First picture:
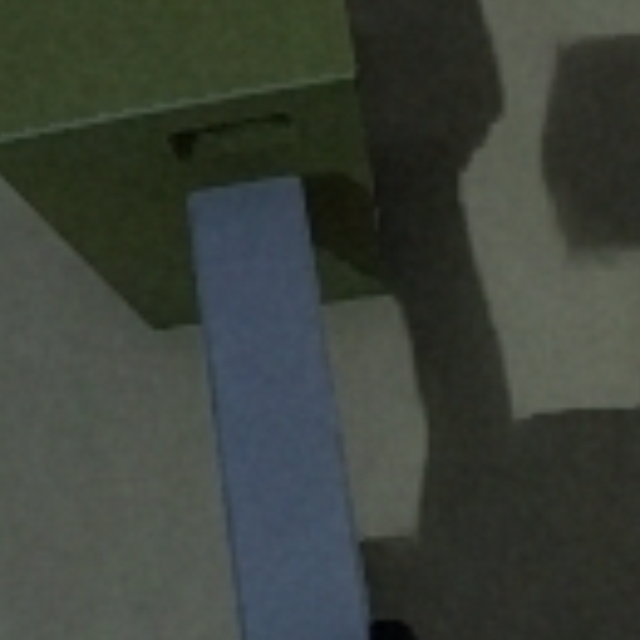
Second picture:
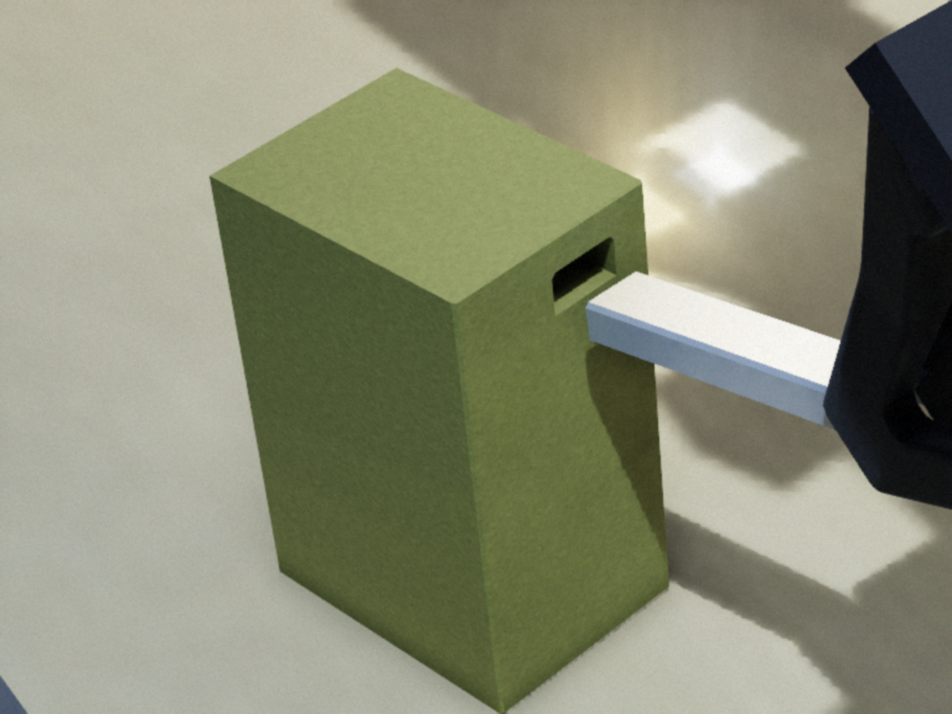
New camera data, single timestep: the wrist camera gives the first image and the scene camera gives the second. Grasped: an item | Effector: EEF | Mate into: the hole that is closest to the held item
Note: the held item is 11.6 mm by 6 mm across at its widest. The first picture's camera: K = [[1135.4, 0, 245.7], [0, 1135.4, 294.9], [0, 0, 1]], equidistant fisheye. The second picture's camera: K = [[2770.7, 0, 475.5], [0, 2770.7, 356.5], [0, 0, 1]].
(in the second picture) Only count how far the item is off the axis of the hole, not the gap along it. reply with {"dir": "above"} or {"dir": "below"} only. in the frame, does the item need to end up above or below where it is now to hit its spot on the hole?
{"dir": "above"}
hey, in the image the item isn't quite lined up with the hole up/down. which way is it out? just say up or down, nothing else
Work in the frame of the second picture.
down
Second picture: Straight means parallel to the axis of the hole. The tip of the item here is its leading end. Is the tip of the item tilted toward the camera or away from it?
away
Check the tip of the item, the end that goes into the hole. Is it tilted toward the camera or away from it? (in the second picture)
Away from it
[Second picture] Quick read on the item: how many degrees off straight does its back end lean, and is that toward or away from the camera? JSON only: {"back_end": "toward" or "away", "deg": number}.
{"back_end": "toward", "deg": 4}
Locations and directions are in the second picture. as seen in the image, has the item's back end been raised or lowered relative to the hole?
it's been raised.
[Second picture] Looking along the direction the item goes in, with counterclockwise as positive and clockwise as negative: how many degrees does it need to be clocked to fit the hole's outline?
3°
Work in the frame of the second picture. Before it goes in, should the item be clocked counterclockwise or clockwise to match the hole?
counterclockwise
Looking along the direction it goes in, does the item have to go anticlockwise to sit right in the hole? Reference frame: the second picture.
Yes
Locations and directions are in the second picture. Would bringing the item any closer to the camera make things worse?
No
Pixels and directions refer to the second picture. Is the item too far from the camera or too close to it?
Too far from the camera, by 2.2 mm.
